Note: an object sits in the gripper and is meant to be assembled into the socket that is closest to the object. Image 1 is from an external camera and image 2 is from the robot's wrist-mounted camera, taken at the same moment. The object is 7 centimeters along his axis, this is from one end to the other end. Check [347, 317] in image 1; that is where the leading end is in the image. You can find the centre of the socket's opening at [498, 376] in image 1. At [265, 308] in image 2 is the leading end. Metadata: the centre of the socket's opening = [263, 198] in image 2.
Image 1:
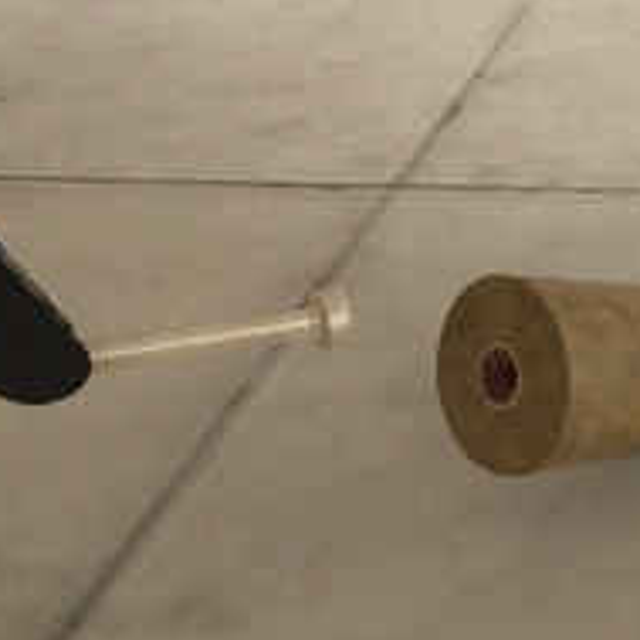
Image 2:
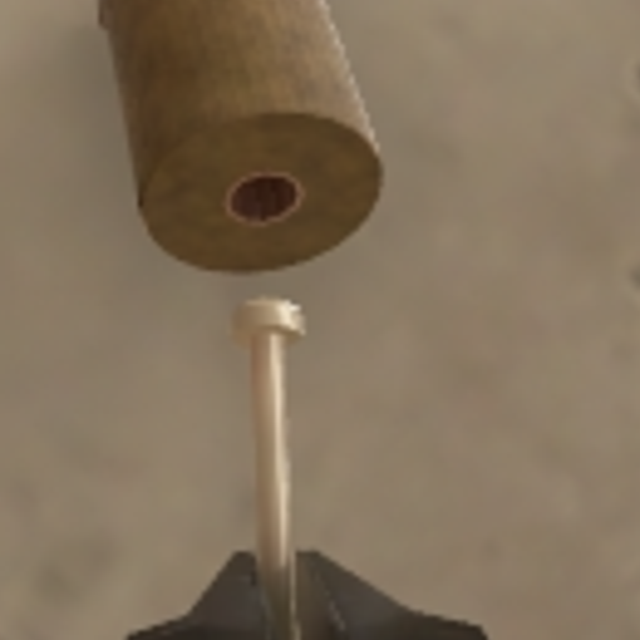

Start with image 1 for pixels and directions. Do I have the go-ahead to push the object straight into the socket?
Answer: No. Tilt the object's rear end 10° toward the top of the picture and 13° to the near side, pivoting on its leading end. Move the object 0.8 cm toward the bottom of the picture and 0.1 cm to the near side. Then slide it straight in.
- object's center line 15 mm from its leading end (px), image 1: [218, 336]
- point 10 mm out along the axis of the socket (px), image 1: [441, 378]
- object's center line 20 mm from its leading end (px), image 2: [271, 480]
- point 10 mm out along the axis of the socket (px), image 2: [279, 257]
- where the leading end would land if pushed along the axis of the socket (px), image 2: [229, 163]
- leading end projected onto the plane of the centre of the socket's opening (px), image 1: [491, 320]
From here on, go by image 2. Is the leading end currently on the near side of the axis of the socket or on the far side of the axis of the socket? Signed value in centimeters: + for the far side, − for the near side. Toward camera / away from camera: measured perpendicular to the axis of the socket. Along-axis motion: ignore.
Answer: -0.8
